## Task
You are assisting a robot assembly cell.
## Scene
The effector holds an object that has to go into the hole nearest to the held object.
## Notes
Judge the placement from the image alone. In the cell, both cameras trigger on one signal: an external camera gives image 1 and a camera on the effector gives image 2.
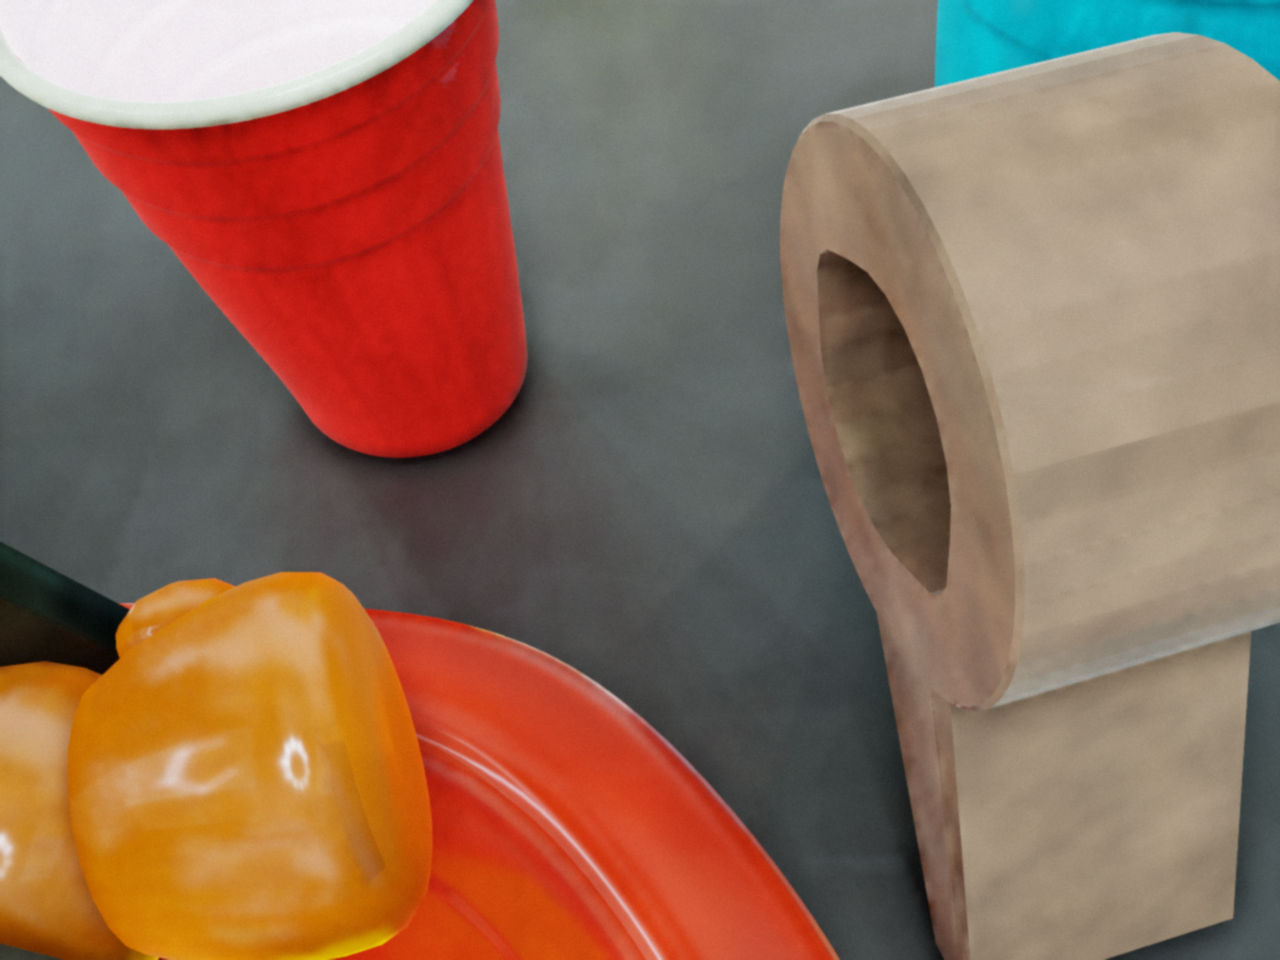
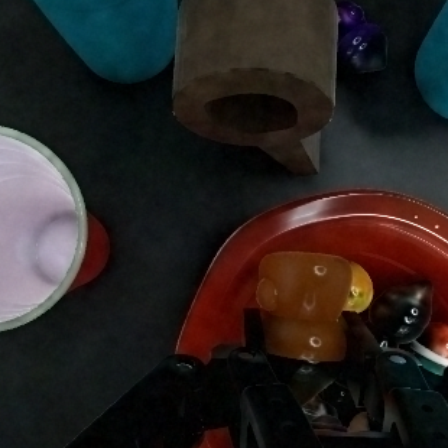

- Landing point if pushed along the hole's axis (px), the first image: (973, 569)
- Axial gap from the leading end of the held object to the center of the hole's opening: 58 mm
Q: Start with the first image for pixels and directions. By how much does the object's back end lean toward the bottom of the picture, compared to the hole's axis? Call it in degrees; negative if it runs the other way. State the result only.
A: +1
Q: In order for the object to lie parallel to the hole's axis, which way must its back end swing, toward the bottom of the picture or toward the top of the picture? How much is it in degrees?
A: Up, 1°
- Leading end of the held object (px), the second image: (304, 253)
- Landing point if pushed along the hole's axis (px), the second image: (310, 114)
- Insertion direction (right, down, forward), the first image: [0.96, -0.26, 0.11]
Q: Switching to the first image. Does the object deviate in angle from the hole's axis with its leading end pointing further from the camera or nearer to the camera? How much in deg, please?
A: Nearer, 2°
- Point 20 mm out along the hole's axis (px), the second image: (249, 161)
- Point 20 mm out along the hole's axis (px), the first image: (708, 464)
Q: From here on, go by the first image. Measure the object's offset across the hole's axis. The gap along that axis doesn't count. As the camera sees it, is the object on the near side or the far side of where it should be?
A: the near side
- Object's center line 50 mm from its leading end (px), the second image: (297, 378)
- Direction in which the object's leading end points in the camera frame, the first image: [0.96, -0.28, 0.07]
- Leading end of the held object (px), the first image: (399, 731)
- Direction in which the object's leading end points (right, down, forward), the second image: [0.06, -1.00, 0.03]
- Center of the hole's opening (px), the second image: (251, 115)
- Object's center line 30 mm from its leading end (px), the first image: (85, 826)
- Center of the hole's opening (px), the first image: (877, 419)
